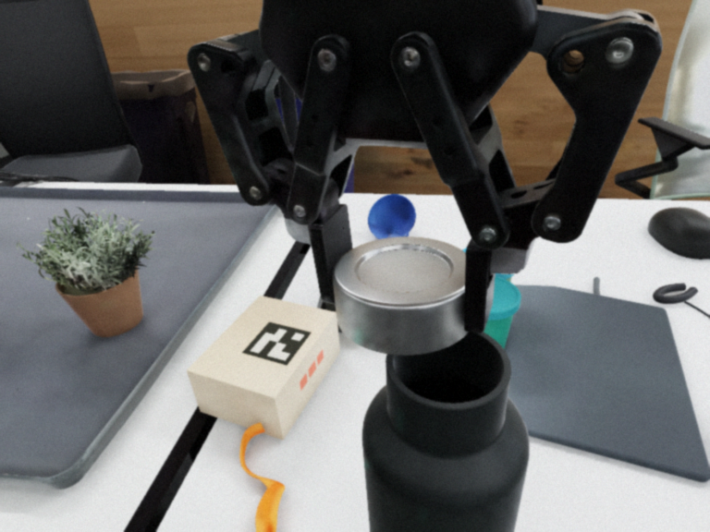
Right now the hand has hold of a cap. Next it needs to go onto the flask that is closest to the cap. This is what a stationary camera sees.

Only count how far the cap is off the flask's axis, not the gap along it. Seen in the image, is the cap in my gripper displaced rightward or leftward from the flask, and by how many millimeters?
Leftward, 17 mm
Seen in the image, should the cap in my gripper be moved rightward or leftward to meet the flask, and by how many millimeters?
Rightward, 17 mm
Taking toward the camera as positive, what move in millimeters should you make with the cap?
16 mm
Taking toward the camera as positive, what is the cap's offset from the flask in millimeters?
-16 mm
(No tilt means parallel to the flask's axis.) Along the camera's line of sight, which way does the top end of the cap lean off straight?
Away from the camera
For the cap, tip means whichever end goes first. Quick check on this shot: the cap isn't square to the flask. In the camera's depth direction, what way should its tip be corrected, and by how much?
Away from the camera, 4°
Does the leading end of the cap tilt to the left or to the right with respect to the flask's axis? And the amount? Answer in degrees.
1 degree right
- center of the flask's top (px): [447, 360]
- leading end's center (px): [404, 312]
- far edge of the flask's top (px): [446, 321]
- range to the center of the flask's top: 19.6 cm
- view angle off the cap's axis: 56 degrees
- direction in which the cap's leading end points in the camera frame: [0.07, 0.87, 0.48]
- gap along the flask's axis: 11 mm
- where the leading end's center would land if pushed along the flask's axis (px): [404, 332]
